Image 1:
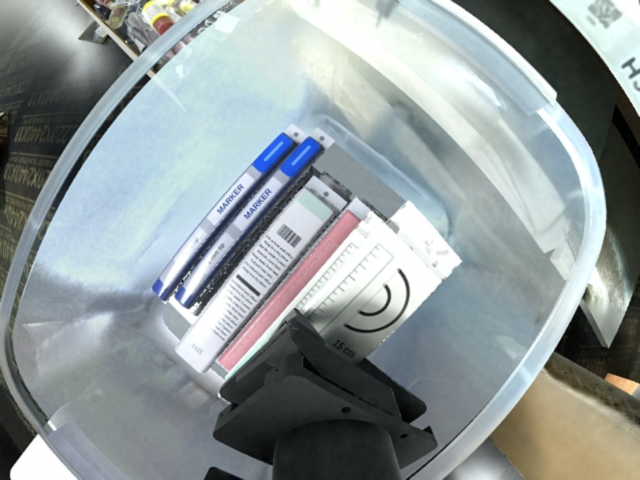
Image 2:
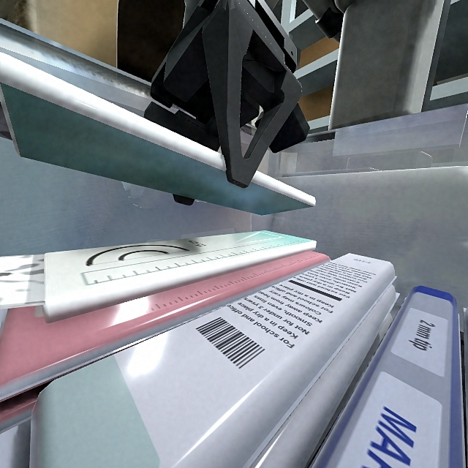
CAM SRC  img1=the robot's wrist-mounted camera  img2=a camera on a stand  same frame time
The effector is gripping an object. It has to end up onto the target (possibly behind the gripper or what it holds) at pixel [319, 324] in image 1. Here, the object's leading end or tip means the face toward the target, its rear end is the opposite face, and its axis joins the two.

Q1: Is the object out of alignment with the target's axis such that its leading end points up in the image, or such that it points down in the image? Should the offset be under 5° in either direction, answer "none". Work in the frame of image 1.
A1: Up
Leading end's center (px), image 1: (321, 343)
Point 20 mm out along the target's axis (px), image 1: (320, 330)
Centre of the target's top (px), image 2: (206, 246)
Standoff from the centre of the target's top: 40.8 mm
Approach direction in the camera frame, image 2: [-0.06, 0.98, 0.18]
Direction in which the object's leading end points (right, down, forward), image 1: [-0.08, -0.23, 0.97]
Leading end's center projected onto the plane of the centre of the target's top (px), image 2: (207, 245)
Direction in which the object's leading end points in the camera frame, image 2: [-0.03, 0.99, -0.11]
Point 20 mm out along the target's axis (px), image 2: (207, 218)
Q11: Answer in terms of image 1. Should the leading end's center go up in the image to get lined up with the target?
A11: Yes
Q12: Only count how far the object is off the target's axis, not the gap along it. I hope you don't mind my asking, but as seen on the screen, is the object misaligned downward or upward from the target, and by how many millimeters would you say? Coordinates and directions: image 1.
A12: Downward, 5.1 mm
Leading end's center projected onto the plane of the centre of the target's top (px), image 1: (320, 329)
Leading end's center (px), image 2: (209, 188)
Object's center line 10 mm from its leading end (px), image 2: (210, 175)
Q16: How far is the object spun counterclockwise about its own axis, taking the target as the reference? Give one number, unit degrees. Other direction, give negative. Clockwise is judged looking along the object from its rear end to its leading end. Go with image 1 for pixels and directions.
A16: -1
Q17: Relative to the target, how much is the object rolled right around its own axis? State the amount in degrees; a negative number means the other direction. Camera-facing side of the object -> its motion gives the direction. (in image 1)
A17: 1
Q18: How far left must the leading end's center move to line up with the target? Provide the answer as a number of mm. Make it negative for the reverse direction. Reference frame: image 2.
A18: 0.6
